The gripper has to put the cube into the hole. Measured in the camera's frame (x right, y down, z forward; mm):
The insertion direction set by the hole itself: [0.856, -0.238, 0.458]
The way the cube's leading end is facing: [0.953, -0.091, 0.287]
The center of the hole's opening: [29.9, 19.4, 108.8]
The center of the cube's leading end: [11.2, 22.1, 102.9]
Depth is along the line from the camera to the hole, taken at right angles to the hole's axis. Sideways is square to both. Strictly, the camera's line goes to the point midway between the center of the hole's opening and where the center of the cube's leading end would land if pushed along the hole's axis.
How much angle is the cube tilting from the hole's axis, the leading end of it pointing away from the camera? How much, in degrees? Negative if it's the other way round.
-7

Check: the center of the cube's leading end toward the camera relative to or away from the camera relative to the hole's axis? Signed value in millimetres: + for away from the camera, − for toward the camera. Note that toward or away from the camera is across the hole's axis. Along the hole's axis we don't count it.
2.6

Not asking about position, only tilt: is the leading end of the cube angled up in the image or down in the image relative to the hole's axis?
Down

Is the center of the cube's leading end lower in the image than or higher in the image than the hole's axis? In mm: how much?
Higher, 3.2 mm
